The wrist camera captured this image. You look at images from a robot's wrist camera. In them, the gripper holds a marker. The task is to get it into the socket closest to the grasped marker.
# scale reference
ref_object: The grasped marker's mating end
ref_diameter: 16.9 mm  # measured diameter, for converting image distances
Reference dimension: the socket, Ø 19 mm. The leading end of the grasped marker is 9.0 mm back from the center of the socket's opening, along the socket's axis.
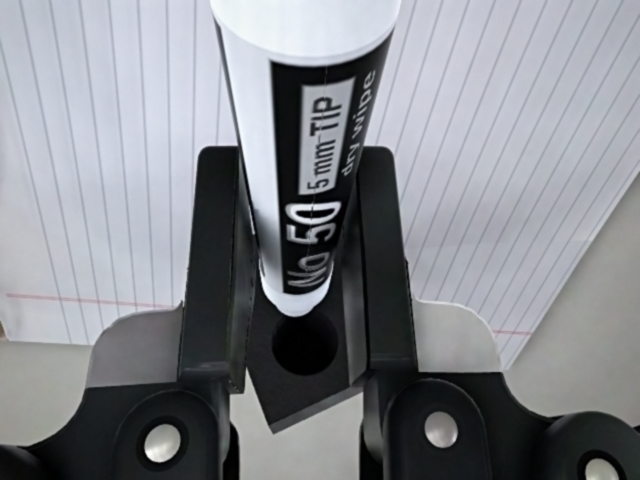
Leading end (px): [295, 295]
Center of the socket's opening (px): [304, 340]
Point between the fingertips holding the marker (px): [296, 180]
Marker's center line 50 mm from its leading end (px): [298, 201]
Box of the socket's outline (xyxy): [271, 308, 338, 375]
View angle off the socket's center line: 14°
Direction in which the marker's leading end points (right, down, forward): [-0.06, 0.44, 0.90]
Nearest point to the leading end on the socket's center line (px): [305, 332]
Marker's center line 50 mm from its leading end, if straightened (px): [298, 199]
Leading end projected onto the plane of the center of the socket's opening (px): [294, 305]
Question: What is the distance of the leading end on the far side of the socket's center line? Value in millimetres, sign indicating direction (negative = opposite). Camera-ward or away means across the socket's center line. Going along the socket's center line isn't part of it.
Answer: +10.2
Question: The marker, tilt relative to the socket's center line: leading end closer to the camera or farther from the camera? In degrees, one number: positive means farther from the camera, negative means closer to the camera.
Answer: +1
